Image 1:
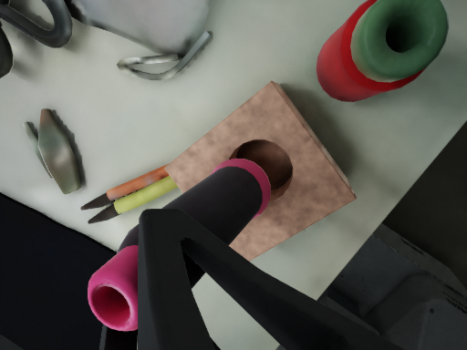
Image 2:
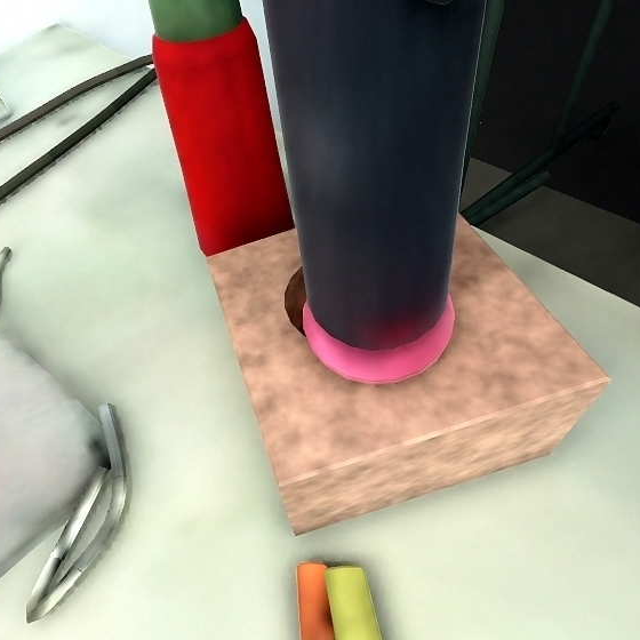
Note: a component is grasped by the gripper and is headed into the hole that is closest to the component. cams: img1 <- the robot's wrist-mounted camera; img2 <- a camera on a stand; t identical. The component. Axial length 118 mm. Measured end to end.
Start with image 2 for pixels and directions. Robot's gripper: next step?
Tilt the component's tail end 6° away from the camera, pivoting on its leading end. Shift the component 0.73 cm left and 1.33 cm away from the camera. Then guide it straight in.
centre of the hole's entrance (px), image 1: [258, 172]
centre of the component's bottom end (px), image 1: [239, 189]
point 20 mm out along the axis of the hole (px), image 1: [253, 181]
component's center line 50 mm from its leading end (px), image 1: [206, 219]
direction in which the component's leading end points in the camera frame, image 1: [0.33, -0.24, 0.91]
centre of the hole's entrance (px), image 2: [350, 295]
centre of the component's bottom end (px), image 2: [375, 320]
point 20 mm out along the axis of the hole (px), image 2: [350, 244]
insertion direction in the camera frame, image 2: [0.19, 0.56, 0.80]
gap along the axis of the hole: 0.39 cm
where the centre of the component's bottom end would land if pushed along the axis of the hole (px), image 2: [374, 329]
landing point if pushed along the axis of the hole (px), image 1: [241, 187]
